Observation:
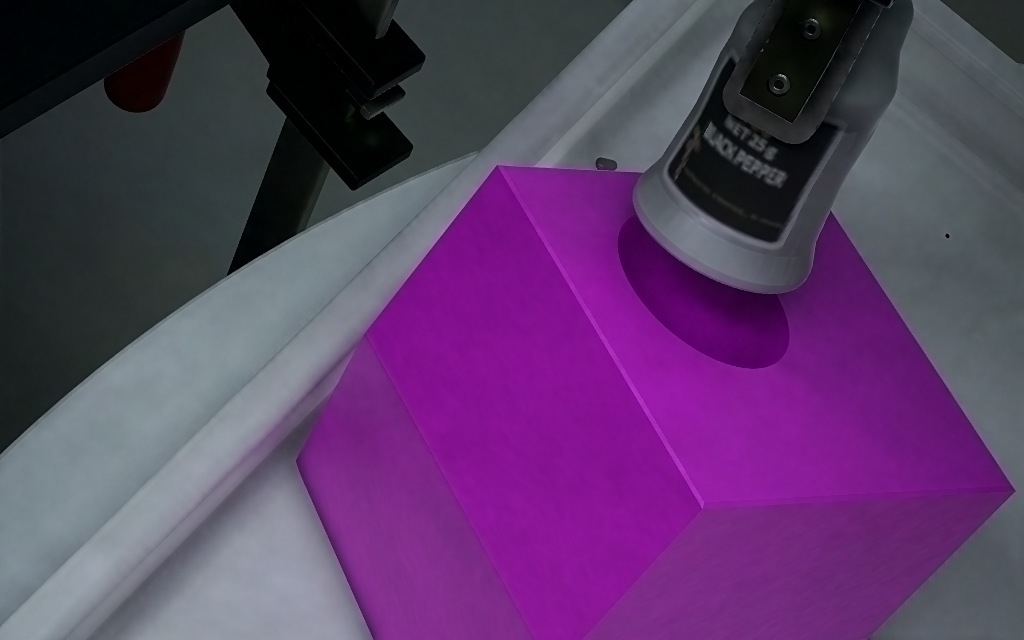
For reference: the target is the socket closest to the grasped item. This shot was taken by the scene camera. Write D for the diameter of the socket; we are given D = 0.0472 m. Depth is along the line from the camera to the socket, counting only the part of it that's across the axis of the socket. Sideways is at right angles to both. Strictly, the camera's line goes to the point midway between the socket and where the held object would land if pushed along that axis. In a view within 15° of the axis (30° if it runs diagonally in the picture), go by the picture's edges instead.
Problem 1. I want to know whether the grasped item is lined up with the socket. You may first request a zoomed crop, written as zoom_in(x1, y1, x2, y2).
zoom_in(450, 50, 820, 420)
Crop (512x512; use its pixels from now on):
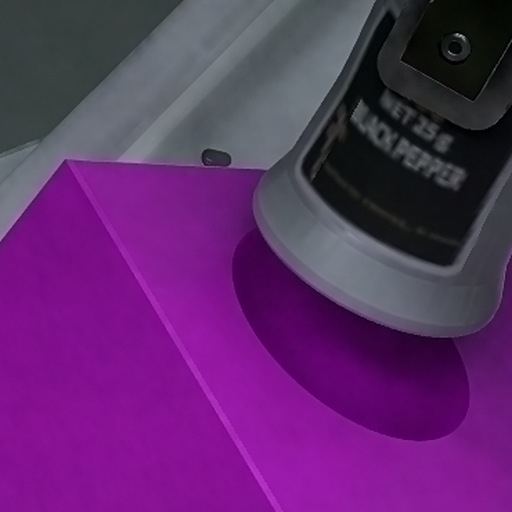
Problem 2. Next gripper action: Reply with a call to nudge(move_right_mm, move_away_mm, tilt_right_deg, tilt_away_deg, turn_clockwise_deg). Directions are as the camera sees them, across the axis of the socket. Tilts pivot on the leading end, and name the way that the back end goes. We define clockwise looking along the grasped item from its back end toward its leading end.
nudge(5.4, -0.8, 11, -3, 0)
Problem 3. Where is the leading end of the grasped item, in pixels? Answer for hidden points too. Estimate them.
[372, 256]
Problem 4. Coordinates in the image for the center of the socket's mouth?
[352, 330]
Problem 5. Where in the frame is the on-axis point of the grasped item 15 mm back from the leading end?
[412, 183]
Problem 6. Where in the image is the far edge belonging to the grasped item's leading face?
[412, 211]
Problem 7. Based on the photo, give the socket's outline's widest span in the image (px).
287
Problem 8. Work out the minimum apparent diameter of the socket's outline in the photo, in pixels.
147
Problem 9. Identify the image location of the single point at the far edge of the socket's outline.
[398, 275]
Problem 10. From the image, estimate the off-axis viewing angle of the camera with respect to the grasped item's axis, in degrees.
63
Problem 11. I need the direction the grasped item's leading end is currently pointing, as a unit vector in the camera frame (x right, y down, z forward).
[-0.40, 0.77, 0.49]
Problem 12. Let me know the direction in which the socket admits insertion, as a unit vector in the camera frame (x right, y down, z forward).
[-0.53, 0.65, 0.55]
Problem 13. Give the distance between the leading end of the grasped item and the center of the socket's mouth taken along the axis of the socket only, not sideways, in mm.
13
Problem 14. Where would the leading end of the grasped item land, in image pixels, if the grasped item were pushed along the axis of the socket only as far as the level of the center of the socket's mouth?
[328, 306]
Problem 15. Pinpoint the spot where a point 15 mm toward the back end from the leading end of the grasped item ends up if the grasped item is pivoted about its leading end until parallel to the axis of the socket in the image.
[424, 194]
